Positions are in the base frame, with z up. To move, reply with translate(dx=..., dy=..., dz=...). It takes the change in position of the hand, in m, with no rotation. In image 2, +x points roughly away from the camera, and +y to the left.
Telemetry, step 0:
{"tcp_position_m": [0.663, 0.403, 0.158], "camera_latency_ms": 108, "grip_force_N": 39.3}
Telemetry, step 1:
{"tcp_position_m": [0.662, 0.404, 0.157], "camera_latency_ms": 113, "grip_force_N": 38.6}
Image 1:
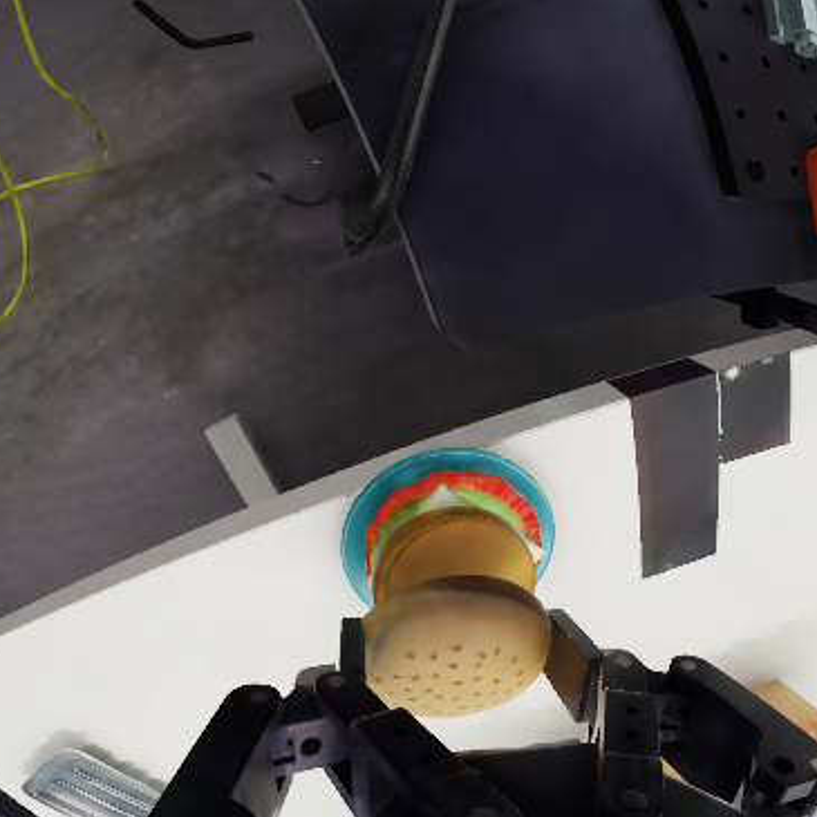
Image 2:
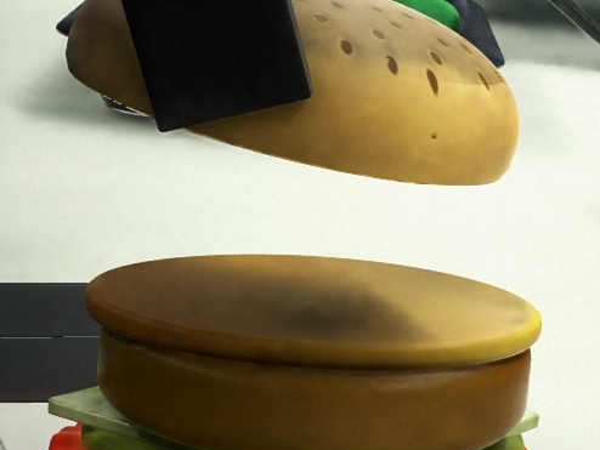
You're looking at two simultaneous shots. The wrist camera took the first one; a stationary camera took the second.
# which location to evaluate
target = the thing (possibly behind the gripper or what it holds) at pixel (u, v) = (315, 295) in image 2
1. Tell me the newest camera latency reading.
113 ms

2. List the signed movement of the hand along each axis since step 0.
[-0.001, 0.001, -0.001]
